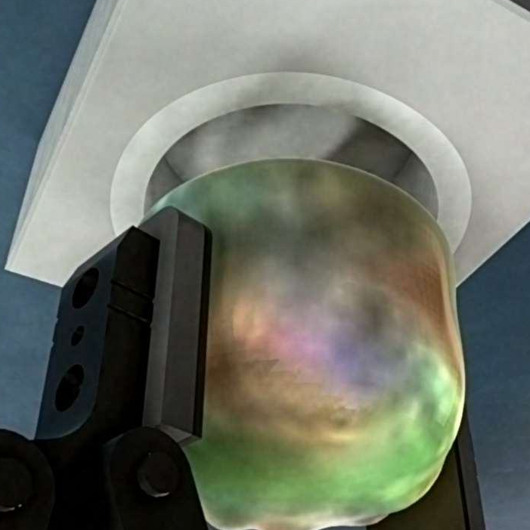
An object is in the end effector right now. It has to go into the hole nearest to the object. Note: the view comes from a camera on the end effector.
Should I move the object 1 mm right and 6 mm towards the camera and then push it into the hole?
Not yet. That move goes the wrong way. Swing the object's back end 4° towards the camera, pivoting on its leading end. Move the object 1 mm right and 6 mm away from the camera. Then guide it straight in.
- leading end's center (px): x=288, y=262
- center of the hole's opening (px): x=291, y=221
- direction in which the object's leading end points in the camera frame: [-0.02, -0.82, 0.57]
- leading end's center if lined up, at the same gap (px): x=292, y=283
